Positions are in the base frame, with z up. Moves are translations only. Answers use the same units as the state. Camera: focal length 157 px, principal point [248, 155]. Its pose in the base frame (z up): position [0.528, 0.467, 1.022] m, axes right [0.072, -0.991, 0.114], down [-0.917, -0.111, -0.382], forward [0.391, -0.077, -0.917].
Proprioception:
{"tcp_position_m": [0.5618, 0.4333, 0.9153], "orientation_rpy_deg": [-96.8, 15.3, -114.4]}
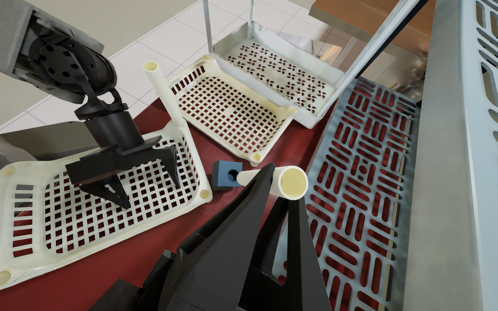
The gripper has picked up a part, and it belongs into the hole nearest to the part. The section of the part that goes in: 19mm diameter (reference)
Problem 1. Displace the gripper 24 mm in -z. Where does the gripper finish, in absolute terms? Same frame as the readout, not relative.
[0.5618, 0.4333, 0.8913]
